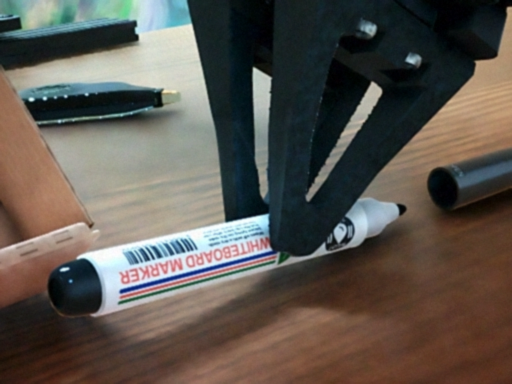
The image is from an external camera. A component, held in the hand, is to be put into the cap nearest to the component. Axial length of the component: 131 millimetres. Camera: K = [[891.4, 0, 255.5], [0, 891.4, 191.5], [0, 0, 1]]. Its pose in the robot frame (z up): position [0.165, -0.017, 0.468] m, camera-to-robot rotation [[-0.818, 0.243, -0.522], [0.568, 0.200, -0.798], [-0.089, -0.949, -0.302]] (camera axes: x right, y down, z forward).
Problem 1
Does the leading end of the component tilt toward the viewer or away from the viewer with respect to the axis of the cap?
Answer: away

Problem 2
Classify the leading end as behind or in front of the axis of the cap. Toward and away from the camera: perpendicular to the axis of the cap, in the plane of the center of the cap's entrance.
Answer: behind

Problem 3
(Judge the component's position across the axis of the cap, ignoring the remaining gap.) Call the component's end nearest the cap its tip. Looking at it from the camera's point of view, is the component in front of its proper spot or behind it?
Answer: behind

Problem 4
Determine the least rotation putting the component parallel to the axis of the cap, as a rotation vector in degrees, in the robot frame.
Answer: [0, 7, -7]

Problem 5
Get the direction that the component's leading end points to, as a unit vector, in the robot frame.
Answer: [-0.99, -0.11, -0.12]

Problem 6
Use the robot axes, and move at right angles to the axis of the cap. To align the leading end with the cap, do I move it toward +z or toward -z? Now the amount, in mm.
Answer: +z, 3.5 mm

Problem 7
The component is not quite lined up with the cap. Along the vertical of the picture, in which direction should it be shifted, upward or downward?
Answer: Upward

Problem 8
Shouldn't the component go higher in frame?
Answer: Yes

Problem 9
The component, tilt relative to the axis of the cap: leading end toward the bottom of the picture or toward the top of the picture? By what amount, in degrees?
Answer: down, 3 degrees

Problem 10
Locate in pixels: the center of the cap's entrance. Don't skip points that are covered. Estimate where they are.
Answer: (443, 188)

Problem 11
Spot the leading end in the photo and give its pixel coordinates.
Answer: (405, 208)

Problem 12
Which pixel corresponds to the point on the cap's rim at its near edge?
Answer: (456, 184)

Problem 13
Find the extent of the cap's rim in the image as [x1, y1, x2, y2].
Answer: [429, 169, 457, 207]

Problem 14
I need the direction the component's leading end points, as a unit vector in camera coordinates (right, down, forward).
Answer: [0.75, -0.15, 0.64]

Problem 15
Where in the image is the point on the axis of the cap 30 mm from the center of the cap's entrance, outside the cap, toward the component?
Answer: (376, 210)

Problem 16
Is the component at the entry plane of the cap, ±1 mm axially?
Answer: no

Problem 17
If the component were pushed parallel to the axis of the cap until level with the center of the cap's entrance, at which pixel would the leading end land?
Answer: (438, 197)
